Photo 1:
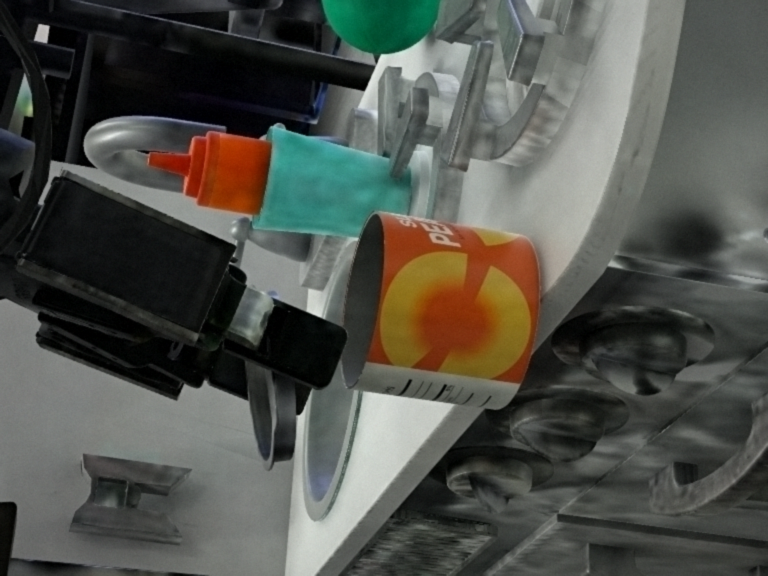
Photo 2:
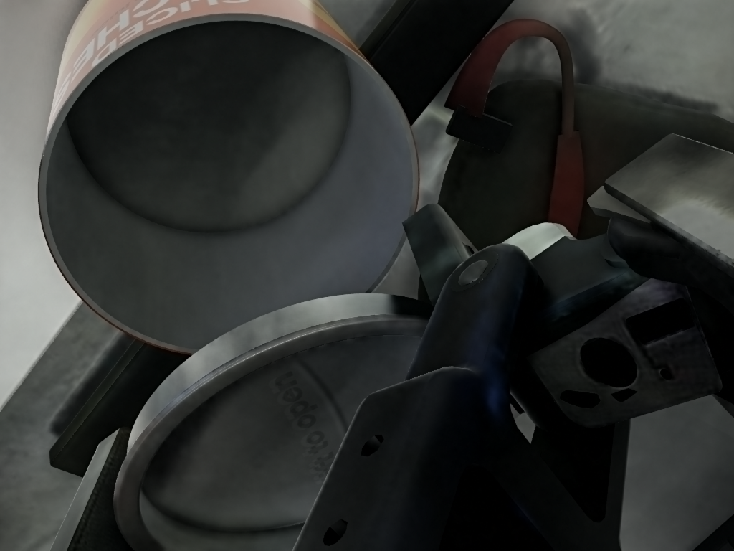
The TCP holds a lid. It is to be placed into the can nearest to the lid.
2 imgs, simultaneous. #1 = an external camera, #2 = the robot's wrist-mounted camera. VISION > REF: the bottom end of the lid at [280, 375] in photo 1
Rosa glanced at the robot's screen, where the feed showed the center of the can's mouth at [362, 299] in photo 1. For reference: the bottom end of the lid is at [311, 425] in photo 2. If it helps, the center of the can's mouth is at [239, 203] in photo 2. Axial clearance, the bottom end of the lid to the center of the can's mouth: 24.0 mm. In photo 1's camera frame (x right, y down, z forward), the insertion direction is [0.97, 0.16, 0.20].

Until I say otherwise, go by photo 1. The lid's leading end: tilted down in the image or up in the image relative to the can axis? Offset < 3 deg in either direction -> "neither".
Up
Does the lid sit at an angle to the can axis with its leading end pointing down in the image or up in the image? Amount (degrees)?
14 deg up
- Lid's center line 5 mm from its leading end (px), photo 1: [266, 376]
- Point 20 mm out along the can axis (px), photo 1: [307, 290]
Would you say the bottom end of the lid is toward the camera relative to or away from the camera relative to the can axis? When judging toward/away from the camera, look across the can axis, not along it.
Away
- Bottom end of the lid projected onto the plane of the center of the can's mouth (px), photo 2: [288, 342]
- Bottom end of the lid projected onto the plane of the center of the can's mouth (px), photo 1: [346, 384]
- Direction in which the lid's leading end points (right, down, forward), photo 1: [0.97, -0.08, 0.23]
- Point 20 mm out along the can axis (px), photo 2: [254, 262]
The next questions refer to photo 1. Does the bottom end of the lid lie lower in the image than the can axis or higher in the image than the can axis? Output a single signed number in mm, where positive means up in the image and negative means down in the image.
-30.7
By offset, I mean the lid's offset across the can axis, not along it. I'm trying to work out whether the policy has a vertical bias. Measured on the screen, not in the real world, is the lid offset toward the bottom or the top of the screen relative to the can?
Bottom
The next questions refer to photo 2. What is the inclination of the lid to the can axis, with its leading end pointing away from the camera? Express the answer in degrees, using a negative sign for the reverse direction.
-13
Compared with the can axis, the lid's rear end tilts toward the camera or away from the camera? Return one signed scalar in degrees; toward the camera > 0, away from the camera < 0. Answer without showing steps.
-13
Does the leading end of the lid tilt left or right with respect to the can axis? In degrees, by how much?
4 deg left
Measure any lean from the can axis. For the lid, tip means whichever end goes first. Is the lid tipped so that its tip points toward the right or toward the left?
Its tip points toward the left.
